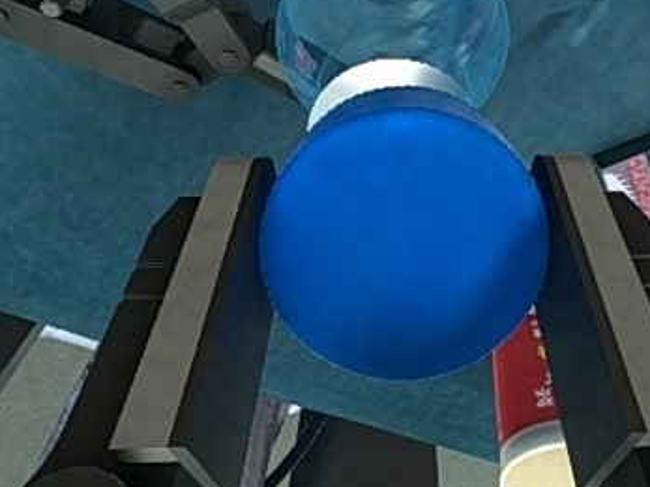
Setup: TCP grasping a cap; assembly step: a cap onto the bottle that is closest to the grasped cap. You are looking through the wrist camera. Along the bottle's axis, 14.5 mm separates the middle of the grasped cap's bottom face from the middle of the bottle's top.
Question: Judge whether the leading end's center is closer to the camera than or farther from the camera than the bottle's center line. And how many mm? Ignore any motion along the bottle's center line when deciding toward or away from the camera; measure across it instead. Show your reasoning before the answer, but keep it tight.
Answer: Leading end at (403, 199), bottle at (394, 137)
Gap along the axis ≈ 14.5 mm
Pushed straight on, it lands at (402, 151)
Its miss has a component of 14.5 px farther from the camera
Scale that way ≈ 4.21 px/mm
Offset = 14.5 / 4.21 = 3.4 mm
Final answer: farther, 3.4 mm
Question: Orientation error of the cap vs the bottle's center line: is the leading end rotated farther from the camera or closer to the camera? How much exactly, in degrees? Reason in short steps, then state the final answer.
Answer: Leading end at (403, 199)
20 mm back along its center line: (406, 254)
If it were straight, that would be at (405, 294)
The difference has a component of 33.7 px closer to the camera
At about 5.16 px/mm, that's 33.7 / 5.16 = 6.5 mm
Its tail end leans asin(6.5 / 20) = 19° that way, so its leading end points farther from the camera
Final answer: farther, 19 deg
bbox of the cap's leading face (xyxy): [285, 84, 518, 306]
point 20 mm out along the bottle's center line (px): (394, 205)
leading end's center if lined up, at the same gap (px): (394, 184)
